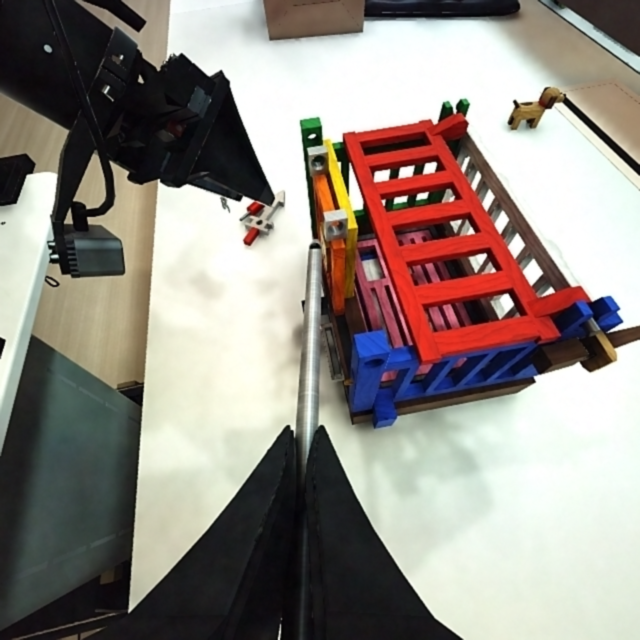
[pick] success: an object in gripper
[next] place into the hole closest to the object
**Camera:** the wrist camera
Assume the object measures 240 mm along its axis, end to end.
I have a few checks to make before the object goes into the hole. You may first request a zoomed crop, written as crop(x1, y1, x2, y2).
crop(260, 200, 360, 300)
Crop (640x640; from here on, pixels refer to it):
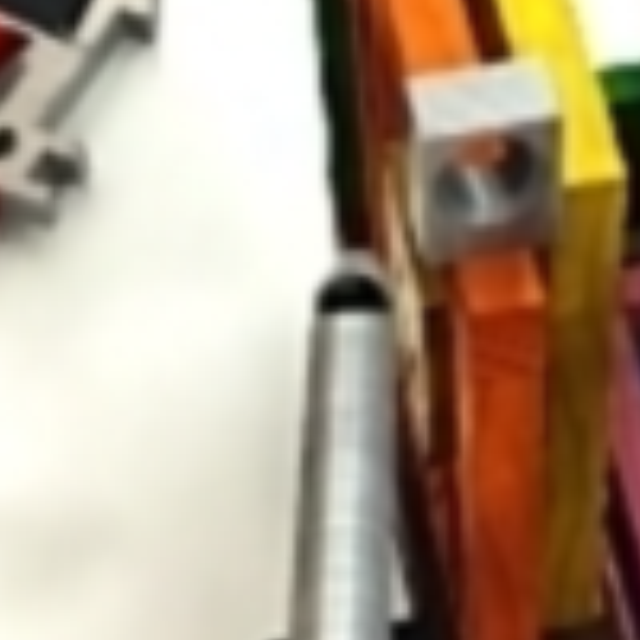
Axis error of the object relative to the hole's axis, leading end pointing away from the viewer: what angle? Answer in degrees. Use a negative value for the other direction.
16
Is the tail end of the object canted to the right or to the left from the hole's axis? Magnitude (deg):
7 degrees left
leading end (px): (356, 268)
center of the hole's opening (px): (491, 180)
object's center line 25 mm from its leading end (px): (349, 428)
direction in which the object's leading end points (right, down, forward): [0.02, -0.72, 0.69]
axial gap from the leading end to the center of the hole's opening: 6.0 mm
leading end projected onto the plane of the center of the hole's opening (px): (346, 223)
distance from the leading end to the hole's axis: 14.4 mm
